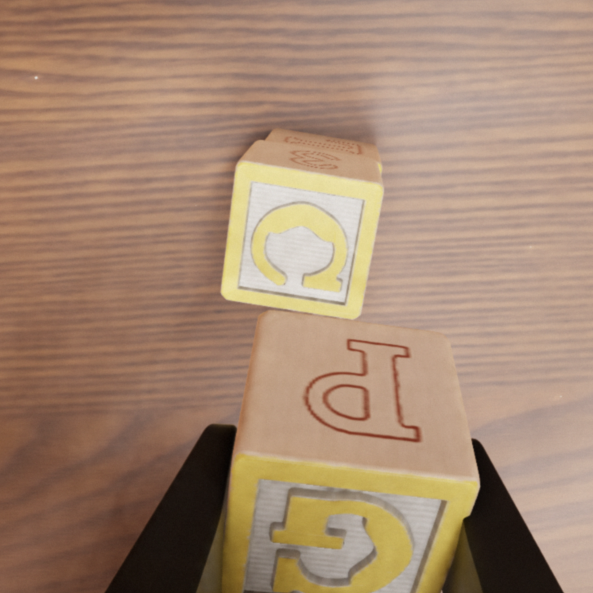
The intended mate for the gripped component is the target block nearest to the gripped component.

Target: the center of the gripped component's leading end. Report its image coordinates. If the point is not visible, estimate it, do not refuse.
[340, 392]
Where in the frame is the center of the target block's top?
[300, 243]
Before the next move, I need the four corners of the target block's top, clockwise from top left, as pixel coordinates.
[235, 158], [386, 183], [360, 322], [218, 300]
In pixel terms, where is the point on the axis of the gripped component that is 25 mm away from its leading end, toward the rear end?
[340, 517]
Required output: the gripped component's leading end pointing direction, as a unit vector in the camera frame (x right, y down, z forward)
[0.00, -0.50, 0.86]
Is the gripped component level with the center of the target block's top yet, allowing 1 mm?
No
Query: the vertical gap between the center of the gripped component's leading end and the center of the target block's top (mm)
34 mm
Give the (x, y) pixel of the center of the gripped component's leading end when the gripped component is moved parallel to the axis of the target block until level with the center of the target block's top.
[341, 315]
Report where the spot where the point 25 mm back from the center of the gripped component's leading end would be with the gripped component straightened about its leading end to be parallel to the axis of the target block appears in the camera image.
[339, 486]
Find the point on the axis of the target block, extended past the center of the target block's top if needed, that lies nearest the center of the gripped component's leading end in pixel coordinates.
[287, 303]
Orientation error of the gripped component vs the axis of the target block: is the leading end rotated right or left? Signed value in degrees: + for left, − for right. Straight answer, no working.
1
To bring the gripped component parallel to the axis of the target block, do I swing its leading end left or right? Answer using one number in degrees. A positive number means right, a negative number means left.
1
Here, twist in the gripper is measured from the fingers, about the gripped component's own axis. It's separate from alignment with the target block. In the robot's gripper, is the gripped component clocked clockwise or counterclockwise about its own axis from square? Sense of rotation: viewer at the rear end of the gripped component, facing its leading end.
Clockwise
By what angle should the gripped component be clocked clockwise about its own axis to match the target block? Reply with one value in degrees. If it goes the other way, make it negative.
0
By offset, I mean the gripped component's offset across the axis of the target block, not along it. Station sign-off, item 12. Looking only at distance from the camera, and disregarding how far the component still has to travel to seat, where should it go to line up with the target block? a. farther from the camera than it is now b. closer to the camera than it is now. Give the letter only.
b
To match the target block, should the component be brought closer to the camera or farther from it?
Closer
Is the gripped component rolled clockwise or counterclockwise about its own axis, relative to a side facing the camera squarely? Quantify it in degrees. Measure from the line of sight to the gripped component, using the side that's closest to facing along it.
Clockwise, 9 deg
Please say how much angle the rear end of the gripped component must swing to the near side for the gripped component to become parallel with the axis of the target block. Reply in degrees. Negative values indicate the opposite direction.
12
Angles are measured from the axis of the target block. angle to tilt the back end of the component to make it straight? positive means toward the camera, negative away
+12°
